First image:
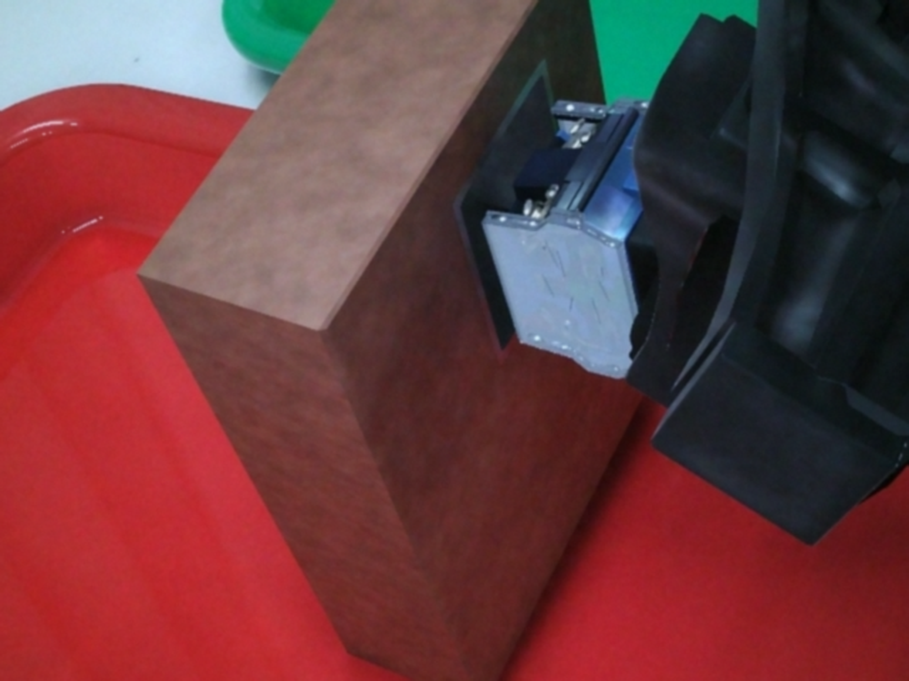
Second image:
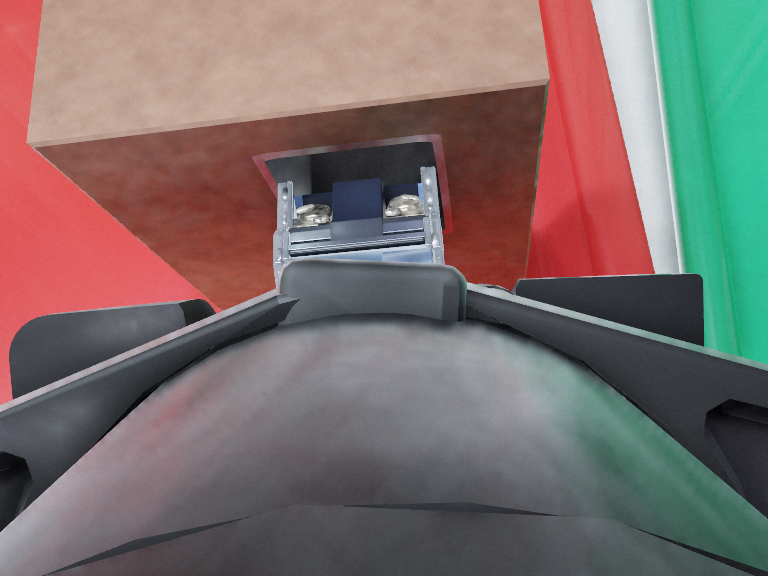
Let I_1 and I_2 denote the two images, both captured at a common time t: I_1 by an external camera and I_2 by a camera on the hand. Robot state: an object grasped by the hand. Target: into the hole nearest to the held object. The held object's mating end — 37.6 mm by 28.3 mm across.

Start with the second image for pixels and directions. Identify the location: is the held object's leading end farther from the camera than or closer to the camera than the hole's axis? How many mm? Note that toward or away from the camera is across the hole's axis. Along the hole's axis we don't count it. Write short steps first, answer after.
The second image: leading end at [366, 212], hole at [364, 199]
The first image: leading end at [537, 222], hole at [521, 217]
Let g be the gap along the axis, d the offset away from the second image's camera, and s the offset to the right in the second image
s ≈ 0.3 mm
In the second image it looks 2.7 mm out along the axis: 0.9 g + 0.44 d = 2.7
In the first image it looks 0.2 mm across the axis (down is positive): 0.69 d - 0.72 s = 0.2
Solving: g = 2.7 mm, d = 0.6 mm
=> farther, 0.6 mm
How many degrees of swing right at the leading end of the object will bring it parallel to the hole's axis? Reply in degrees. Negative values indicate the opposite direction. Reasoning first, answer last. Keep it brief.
Leading end at [366, 212]
10 mm back along its center line: [369, 259]
If it were straight, that would be at [369, 260]
The difference has a component of 0.1 px right
At about 5.26 px/mm, that's 0.1 / 5.26 = 0.0 mm
Its rear end leans asin(0.0 / 10) = 0° that way
=> 0
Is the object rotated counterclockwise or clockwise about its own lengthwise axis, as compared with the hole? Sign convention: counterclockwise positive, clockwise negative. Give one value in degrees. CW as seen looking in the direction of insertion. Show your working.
Across its leading end, its midline runs from [295, 220] to [438, 205]
Matched to the hole, that would run from [296, 221] to [438, 204]
So it's rolled about 2° clockwise
=> -2
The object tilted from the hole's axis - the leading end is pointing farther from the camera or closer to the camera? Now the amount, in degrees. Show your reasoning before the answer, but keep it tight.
If it were straight, the object would be seen about 65° from end-on
It's seen about 62° from end-on
Its rear end leans 65 - 62 = 3° closer to the camera, so its leading end points farther from the camera
=> farther, 3 degrees
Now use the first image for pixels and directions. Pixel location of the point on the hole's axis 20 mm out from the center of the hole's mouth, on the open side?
[632, 246]
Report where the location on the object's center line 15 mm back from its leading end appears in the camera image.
[620, 240]
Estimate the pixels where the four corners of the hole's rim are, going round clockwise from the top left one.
[542, 71], [574, 228], [502, 354], [459, 204]
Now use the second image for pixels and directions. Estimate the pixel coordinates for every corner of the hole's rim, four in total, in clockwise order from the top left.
[262, 159], [432, 140], [446, 230], [312, 244]
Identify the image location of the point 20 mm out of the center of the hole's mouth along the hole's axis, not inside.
[369, 295]
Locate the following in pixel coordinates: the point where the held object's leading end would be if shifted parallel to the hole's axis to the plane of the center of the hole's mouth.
[366, 200]
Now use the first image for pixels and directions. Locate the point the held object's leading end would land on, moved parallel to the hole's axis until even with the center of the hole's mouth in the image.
[522, 218]
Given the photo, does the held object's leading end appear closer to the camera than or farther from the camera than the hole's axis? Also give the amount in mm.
farther, 0.6 mm
